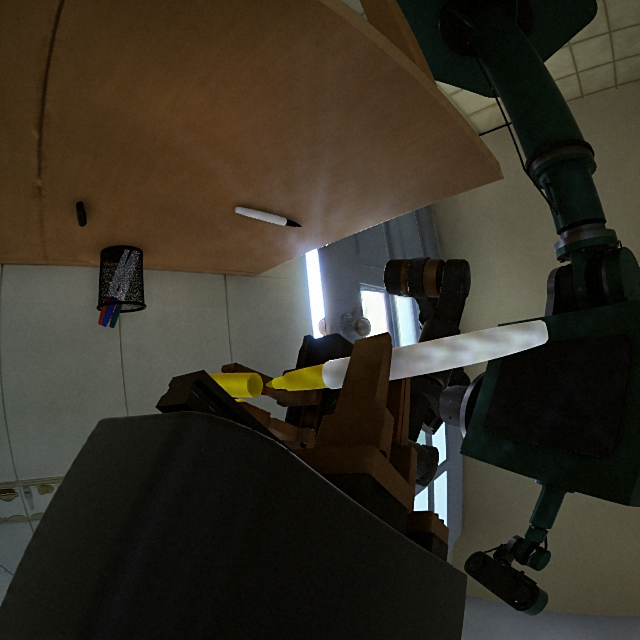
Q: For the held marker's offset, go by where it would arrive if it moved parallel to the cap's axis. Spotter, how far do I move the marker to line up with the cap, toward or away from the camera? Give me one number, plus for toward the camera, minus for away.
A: -9 mm

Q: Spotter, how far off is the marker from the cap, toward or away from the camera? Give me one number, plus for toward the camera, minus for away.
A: +9 mm

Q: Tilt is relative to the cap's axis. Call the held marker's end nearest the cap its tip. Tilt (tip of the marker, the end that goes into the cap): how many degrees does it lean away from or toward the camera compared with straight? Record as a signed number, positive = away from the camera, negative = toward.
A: 3°

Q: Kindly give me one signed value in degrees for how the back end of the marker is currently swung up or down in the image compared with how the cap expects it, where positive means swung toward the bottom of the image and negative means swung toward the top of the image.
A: -6°

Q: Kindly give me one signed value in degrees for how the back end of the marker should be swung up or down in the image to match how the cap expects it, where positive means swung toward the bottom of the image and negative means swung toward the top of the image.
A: +6°

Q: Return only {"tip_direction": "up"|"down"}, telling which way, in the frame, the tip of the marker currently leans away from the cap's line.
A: {"tip_direction": "down"}
